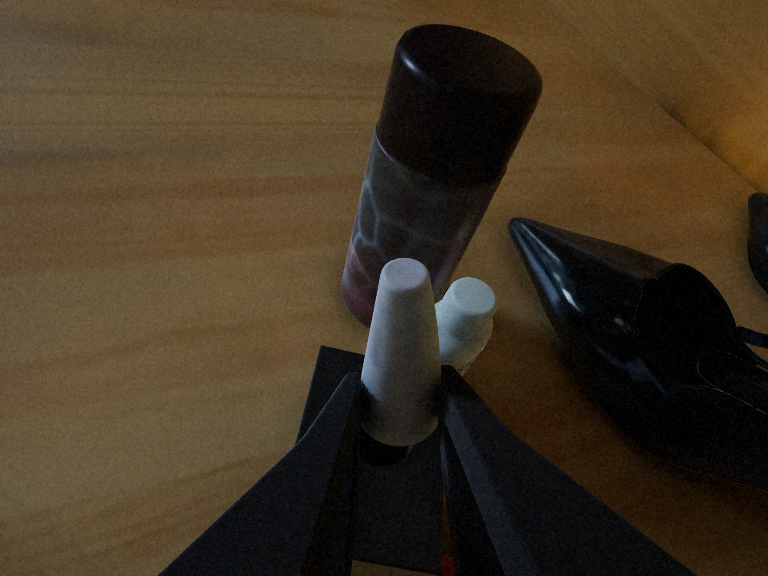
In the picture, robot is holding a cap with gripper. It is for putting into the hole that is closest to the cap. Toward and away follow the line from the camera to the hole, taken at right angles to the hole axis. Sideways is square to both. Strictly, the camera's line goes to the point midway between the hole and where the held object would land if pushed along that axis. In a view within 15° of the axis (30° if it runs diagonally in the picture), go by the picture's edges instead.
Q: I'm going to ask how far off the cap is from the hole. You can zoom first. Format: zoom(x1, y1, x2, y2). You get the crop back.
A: zoom(260, 200, 610, 550)
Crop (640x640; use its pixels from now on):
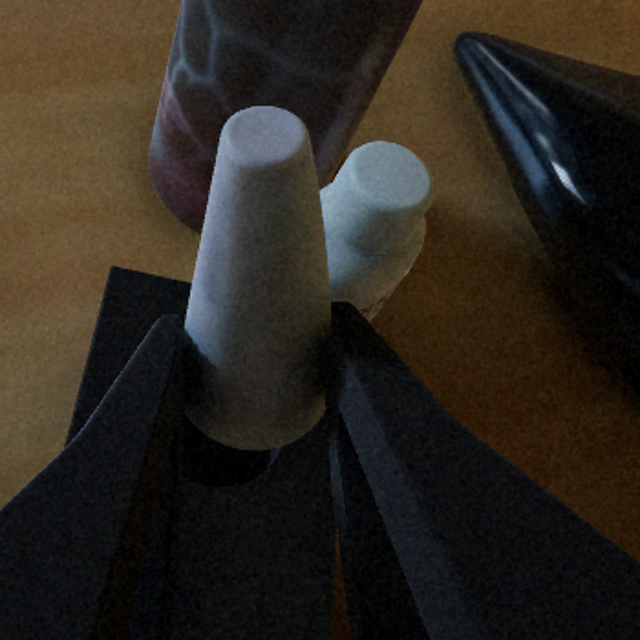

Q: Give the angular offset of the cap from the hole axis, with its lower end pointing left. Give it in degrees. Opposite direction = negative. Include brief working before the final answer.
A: Lower end at (253, 381)
50 mm back along its center line: (263, 173)
If it were straight, that would be at (362, 188)
The difference has a component of 93.4 px left
At about 9.47 px/mm, that's 93.4 / 9.47 = 9.9 mm
Its tail end leans asin(9.9 / 50) = 11° that way, so its lower end points right
So: -11
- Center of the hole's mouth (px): (216, 418)
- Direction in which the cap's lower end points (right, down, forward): [0.00, 0.64, 0.76]
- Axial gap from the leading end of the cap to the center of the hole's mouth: 20.6 mm
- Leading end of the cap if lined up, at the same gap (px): (242, 368)
